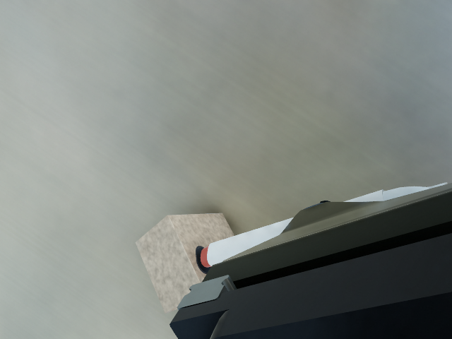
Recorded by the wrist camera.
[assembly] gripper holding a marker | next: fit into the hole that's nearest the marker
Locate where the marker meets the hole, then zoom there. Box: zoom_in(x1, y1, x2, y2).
zoom_in(170, 200, 290, 320)
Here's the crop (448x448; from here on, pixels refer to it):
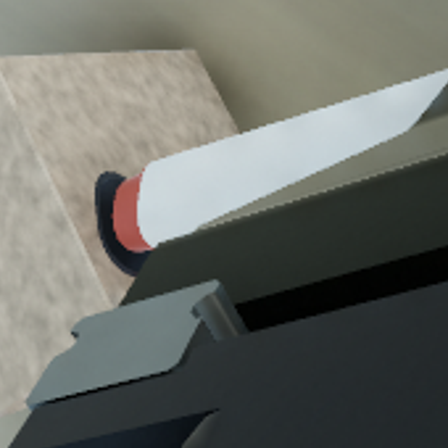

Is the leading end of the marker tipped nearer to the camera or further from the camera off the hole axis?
further

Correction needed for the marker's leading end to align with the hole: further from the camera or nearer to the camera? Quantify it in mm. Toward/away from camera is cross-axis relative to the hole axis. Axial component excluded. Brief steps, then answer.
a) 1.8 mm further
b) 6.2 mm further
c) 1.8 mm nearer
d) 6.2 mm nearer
Leading end at (133, 218), hole at (134, 227)
Gap along the axis ≈ 5.1 mm
Pushed straight in, it lands at (108, 236)
Its miss has a component of 25.7 px nearer to the camera
Scale that way ≈ 4.13 px/mm
Offset = 25.7 / 4.13 = 6.2 mm
Final answer: b
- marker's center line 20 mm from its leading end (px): (244, 186)
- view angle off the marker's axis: 49°
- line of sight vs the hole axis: 55°
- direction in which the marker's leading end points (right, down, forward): [-0.76, 0.34, 0.55]
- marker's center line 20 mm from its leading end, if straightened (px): (235, 143)
